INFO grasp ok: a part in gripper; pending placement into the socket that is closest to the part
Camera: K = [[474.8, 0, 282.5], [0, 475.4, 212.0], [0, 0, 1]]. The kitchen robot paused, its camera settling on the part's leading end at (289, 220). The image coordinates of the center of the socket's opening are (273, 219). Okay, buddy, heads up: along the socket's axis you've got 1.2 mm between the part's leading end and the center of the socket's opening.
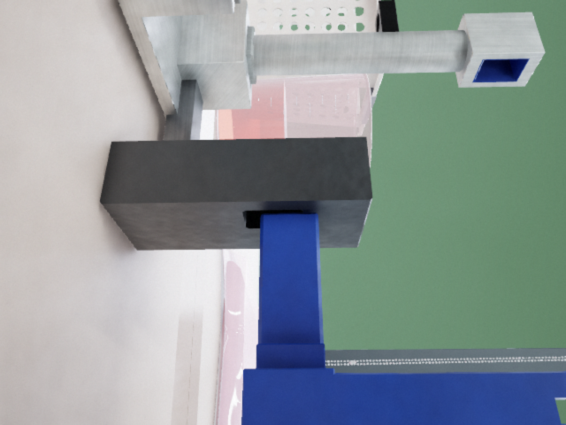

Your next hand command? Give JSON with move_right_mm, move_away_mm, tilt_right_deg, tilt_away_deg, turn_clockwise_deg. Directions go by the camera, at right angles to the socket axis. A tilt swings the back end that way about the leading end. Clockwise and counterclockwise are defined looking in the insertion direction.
{"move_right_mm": -5.1, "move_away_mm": 1.8, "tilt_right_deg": 0, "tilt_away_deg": 0, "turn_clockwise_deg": 0}
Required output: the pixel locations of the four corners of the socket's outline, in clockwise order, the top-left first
(242, 210), (303, 209), (303, 227), (246, 228)
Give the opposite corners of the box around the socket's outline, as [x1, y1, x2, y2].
[242, 209, 303, 228]
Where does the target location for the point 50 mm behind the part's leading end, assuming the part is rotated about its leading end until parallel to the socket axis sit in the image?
(291, 384)
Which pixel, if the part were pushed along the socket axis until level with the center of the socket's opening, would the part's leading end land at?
(289, 216)
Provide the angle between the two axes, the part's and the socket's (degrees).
0°
